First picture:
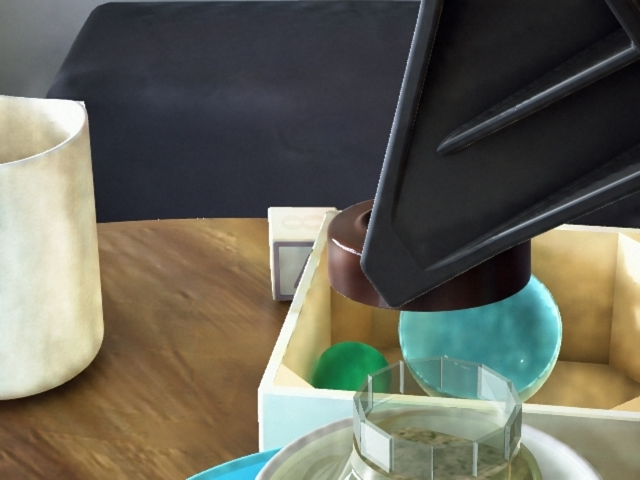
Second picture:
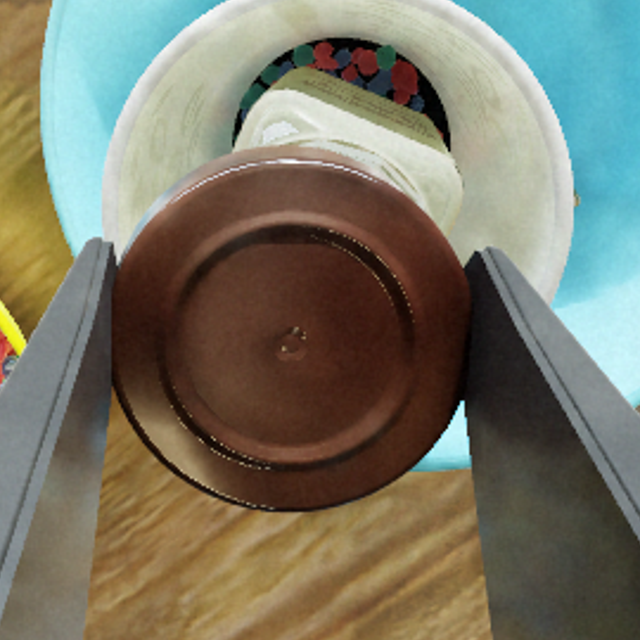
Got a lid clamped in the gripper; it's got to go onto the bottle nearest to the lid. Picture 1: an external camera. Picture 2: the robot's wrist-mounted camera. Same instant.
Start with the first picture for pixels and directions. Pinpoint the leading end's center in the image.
[429, 274]
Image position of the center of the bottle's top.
[437, 400]
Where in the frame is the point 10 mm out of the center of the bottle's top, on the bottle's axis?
[438, 363]
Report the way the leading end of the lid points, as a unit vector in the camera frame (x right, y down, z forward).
[0.03, 0.94, 0.34]
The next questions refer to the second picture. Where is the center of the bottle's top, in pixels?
[315, 268]
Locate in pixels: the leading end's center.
[283, 317]
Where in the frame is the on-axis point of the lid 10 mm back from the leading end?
[288, 340]
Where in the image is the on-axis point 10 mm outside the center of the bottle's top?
[312, 284]
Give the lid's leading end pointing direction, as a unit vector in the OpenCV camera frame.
[0.01, -0.25, 0.97]
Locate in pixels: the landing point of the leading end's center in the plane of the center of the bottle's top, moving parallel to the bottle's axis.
[299, 254]
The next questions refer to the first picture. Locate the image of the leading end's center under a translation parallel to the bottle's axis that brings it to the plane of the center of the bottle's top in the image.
[427, 406]
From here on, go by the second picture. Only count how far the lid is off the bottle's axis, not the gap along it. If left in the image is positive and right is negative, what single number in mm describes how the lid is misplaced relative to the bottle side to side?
+3 mm
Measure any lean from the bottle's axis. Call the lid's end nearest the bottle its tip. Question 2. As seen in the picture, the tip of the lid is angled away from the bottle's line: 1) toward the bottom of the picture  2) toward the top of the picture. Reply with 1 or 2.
1
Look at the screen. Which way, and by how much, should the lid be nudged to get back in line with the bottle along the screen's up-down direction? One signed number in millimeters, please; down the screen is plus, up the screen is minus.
+2 mm
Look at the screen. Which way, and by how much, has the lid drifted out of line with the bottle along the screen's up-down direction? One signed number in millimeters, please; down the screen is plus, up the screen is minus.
-2 mm
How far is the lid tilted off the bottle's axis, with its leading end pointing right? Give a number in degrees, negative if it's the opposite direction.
-8.0
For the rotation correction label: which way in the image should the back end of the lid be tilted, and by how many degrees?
Left, 8.0°
